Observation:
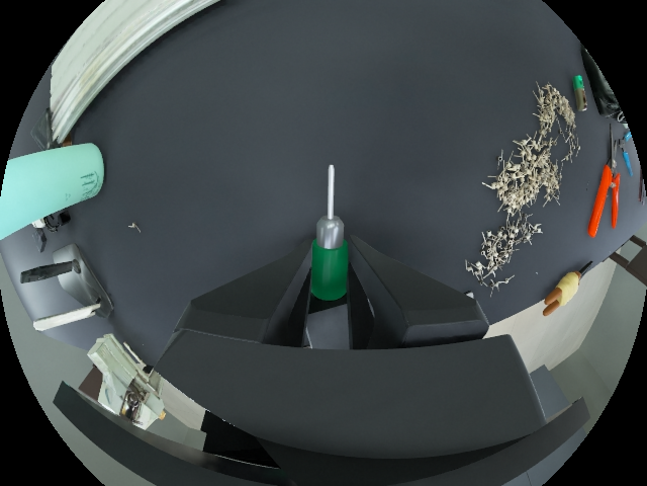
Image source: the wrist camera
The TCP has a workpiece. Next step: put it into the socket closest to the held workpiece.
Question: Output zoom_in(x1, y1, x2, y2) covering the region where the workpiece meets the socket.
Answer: zoom_in(210, 150, 410, 350)
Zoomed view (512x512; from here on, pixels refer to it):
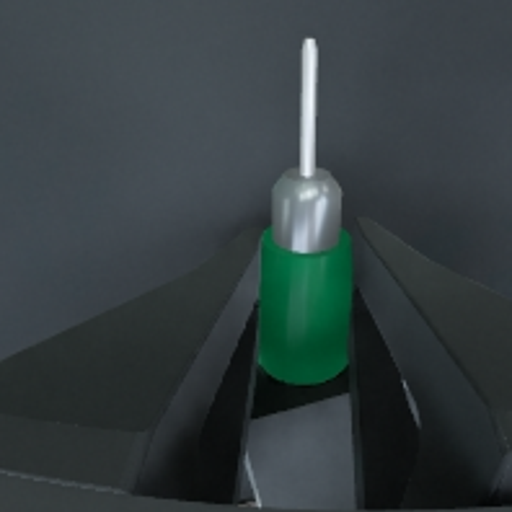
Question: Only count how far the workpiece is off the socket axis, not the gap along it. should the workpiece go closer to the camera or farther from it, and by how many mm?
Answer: farther from the camera, 1.7 mm
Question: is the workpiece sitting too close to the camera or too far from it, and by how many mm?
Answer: too close to the camera, 1.7 mm
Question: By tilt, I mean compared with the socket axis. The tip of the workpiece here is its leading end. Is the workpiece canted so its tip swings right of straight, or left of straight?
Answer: Left
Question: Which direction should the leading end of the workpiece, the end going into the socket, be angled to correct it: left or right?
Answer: right
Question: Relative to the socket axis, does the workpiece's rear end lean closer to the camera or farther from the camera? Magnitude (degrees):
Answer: Closer, 3.7°
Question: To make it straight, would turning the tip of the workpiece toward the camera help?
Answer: Yes
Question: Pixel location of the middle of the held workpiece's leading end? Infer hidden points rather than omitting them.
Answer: (303, 358)
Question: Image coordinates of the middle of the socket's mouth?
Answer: (306, 358)
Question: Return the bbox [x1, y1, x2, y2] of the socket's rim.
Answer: [259, 333, 353, 388]
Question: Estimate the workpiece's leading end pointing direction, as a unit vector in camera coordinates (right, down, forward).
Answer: [-0.01, 0.90, 0.43]
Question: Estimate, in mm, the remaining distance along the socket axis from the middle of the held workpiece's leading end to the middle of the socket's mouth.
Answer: 1.4 mm
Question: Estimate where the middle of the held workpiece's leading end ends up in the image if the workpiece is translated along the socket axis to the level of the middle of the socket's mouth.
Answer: (304, 363)
